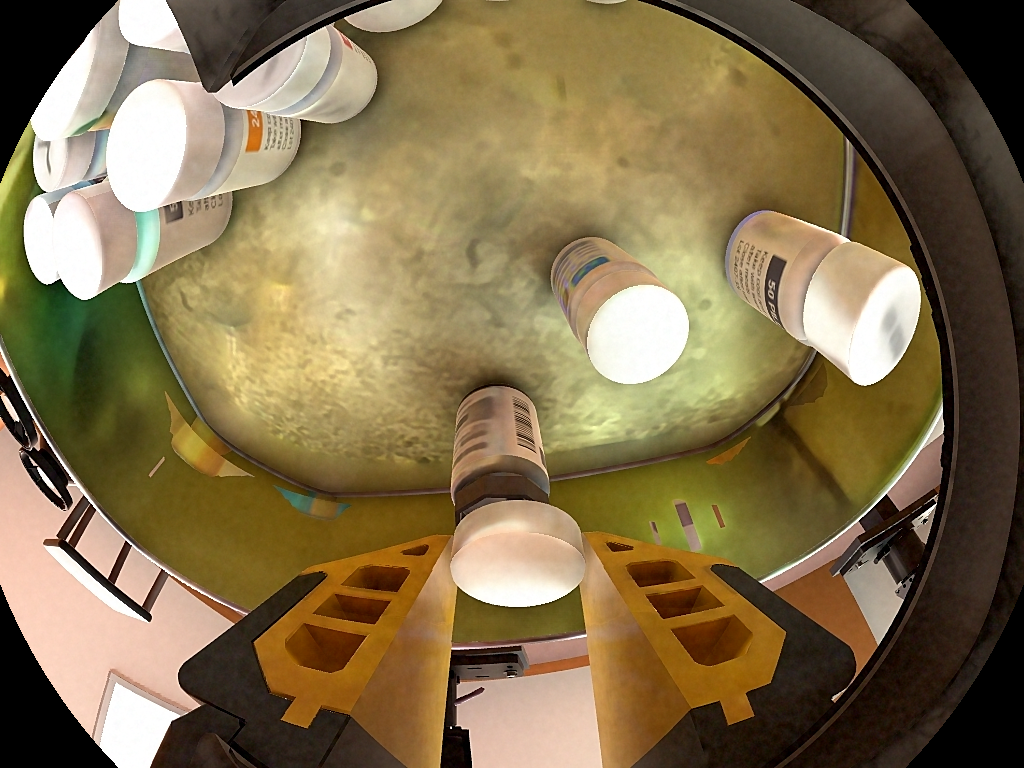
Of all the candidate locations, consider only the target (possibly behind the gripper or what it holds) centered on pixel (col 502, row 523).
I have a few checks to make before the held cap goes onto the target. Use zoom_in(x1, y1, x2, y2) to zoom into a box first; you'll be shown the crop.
zoom_in(390, 390, 620, 620)
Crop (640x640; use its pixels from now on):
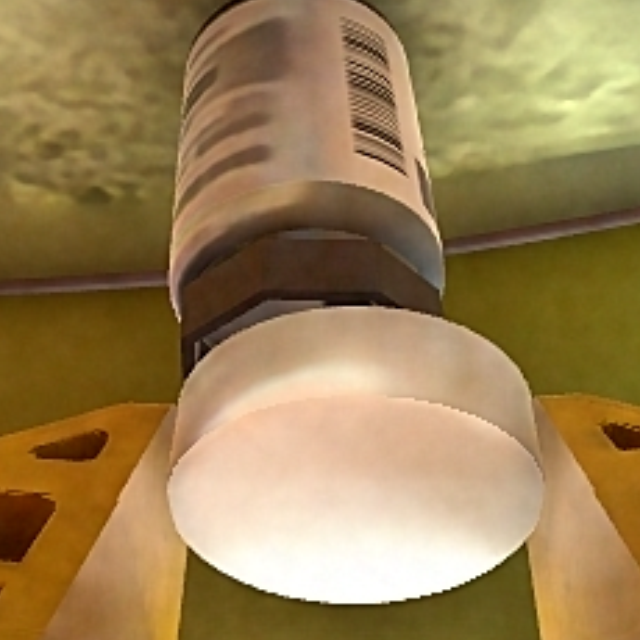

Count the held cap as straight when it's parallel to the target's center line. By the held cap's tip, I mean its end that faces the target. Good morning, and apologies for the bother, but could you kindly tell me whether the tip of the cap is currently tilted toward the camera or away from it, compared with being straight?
Away

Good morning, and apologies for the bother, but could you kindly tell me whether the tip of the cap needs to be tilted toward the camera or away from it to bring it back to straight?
Toward

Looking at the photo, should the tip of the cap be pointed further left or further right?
It should be pointed further left.

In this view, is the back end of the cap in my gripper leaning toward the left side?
Yes

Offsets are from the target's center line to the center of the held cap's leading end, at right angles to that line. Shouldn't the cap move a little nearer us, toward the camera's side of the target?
No

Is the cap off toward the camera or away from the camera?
toward the camera

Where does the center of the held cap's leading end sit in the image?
(355, 425)

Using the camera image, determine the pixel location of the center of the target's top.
(311, 372)

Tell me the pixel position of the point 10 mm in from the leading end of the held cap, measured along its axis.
(356, 511)

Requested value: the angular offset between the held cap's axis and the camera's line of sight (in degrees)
51°

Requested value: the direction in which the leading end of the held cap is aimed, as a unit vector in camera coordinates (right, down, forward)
[0.00, -0.46, 0.89]

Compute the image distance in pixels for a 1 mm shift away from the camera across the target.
5.8

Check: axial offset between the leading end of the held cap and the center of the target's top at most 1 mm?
no

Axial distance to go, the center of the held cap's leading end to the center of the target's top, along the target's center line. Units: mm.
7.9 mm

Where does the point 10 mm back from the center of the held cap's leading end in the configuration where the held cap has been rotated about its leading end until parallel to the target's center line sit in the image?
(363, 516)

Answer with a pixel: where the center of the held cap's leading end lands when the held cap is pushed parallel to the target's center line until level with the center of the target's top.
(349, 359)
